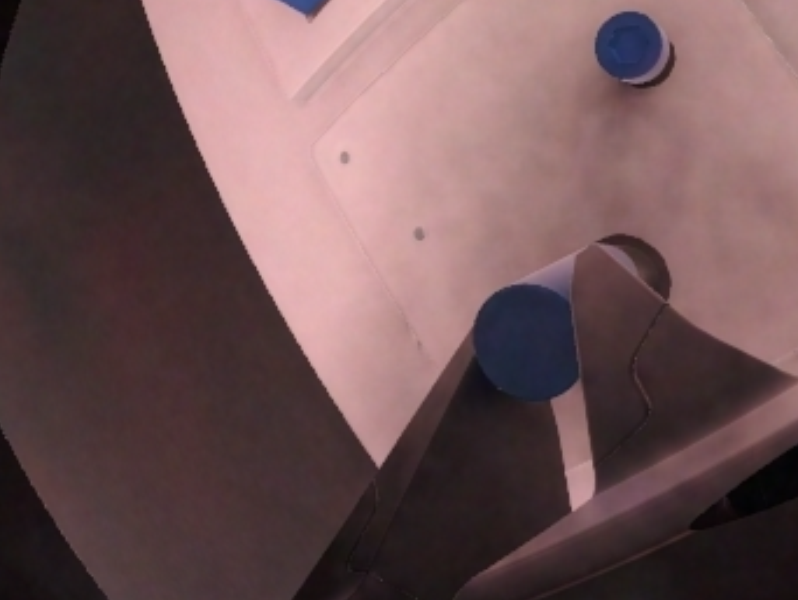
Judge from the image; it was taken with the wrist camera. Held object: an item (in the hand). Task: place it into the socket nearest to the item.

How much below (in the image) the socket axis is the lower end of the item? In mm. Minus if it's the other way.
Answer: -2.1
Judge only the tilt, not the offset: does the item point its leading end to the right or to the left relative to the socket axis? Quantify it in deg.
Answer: left, 3.6°
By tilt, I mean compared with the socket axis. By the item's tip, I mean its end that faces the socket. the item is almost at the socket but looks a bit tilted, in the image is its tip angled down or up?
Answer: its tip is angled down.
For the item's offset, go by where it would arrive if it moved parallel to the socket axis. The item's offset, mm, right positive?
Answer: -2.3 mm
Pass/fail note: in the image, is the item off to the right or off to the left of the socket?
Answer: Off to the left
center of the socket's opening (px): [622, 283]
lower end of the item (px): [601, 282]
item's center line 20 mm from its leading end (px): [579, 300]
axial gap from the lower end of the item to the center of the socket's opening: 9.0 mm
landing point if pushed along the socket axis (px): [612, 273]
